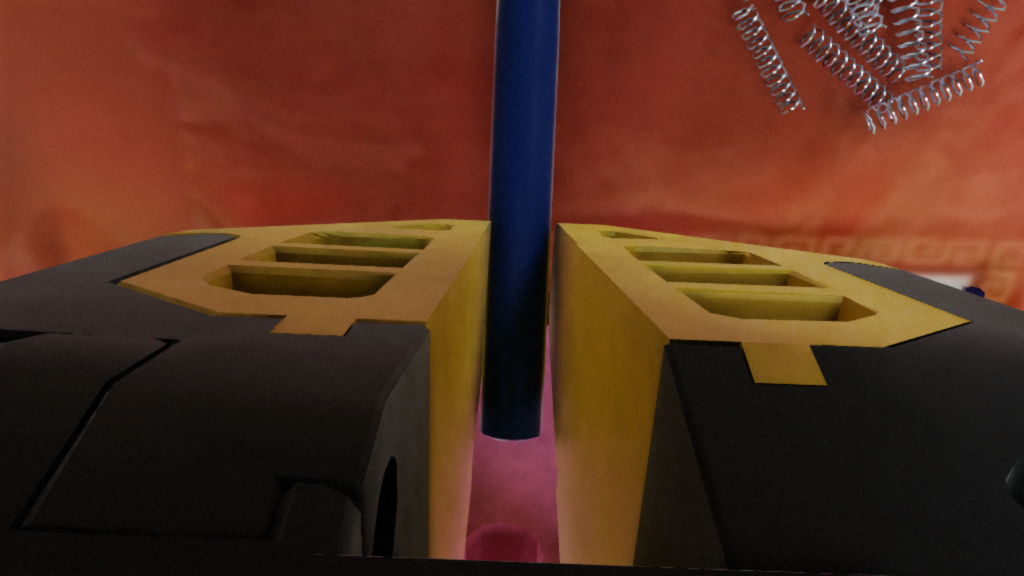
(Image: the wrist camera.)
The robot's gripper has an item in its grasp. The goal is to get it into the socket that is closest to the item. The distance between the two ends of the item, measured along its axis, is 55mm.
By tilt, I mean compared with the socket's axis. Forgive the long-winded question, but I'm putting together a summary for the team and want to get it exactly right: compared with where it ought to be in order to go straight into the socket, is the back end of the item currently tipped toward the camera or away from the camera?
Away
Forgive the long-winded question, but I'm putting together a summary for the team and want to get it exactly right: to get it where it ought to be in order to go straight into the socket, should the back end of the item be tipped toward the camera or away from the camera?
Toward
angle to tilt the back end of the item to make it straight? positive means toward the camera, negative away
+33°
